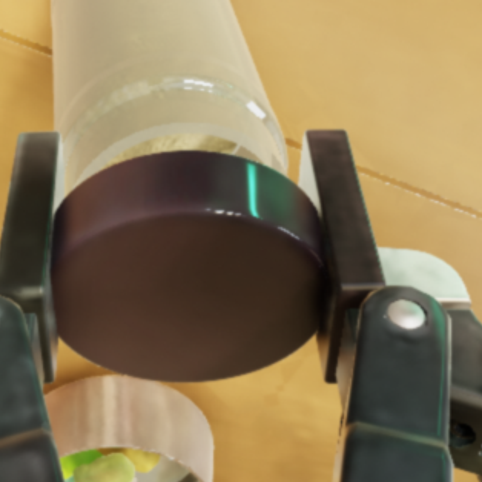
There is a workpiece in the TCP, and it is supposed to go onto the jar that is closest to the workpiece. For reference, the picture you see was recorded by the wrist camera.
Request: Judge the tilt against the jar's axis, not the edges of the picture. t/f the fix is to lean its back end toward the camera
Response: true
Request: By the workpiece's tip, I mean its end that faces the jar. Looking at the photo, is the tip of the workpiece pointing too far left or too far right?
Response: It's pointing too far right.
